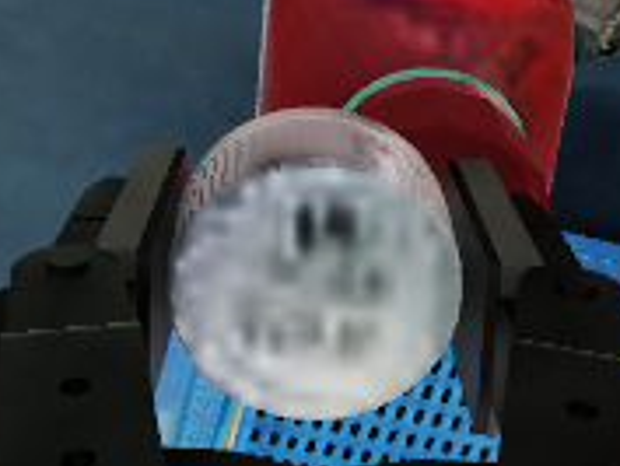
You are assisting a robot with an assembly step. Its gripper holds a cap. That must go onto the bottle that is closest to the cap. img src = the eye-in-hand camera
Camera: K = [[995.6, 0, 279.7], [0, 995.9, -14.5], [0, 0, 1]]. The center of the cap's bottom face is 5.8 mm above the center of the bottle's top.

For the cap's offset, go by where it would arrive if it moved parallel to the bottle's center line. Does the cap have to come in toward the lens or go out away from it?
out

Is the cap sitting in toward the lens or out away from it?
in

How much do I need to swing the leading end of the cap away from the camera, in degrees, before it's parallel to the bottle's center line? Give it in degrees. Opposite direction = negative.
-3.7

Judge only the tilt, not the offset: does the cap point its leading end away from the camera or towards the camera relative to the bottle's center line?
away

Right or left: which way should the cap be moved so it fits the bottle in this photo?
right

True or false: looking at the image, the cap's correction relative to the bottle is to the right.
True
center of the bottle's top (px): (441, 224)
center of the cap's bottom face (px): (312, 234)
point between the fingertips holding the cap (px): (313, 228)
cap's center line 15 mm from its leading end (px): (313, 290)
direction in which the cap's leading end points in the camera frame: [0.02, -0.26, 0.97]
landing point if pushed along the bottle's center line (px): (311, 212)
